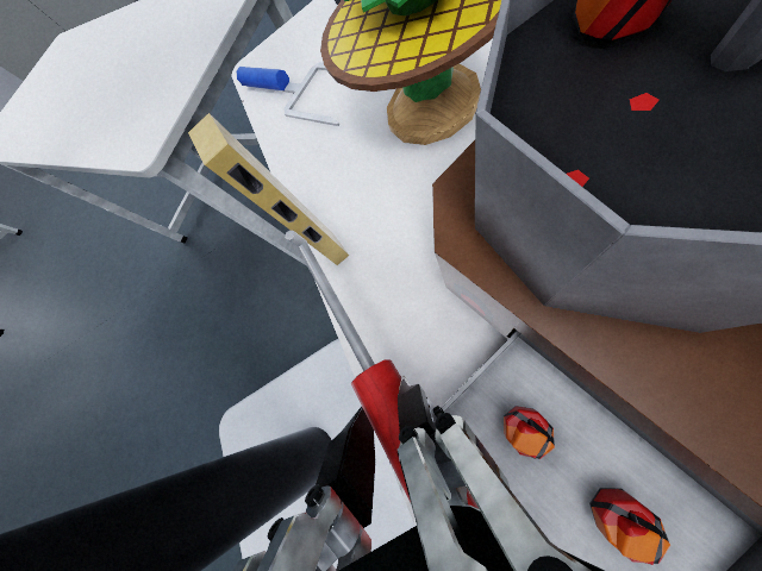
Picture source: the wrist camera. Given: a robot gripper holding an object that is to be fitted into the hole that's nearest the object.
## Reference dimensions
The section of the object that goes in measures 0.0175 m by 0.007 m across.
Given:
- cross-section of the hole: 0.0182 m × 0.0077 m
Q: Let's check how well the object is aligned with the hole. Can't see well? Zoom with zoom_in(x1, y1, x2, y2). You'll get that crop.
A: zoom_in(250, 170, 380, 300)
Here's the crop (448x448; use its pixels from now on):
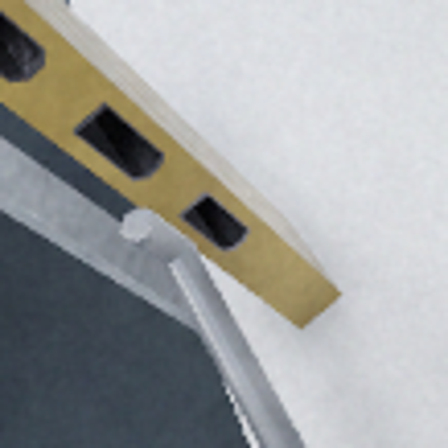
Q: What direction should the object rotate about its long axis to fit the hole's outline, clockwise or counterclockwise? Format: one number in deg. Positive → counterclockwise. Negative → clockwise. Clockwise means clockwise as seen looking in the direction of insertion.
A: 1
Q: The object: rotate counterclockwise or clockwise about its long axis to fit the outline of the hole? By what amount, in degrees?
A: 1° counterclockwise
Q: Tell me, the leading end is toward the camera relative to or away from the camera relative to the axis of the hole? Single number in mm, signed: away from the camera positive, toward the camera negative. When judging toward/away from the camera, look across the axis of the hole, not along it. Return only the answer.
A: 8.7
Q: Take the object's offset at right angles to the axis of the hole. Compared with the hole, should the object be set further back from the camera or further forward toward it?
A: Further forward
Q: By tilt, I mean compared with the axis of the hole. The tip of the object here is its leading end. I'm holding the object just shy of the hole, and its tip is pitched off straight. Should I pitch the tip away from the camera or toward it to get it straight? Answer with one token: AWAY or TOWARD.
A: AWAY
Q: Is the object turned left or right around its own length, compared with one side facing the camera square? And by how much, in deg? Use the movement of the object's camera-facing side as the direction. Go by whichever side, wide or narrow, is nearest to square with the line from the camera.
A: 18° left
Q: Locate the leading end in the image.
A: [156, 231]
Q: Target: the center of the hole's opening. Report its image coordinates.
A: [123, 146]
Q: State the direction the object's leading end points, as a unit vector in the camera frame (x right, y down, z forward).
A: [-0.51, -0.77, 0.39]
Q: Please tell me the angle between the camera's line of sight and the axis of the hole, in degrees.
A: 41
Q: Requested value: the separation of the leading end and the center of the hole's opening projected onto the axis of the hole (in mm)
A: 15.7
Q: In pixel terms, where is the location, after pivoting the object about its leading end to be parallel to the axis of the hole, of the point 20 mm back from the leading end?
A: [198, 297]
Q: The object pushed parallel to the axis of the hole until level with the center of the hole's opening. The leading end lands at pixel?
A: [126, 183]
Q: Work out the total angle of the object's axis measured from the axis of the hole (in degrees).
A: 5
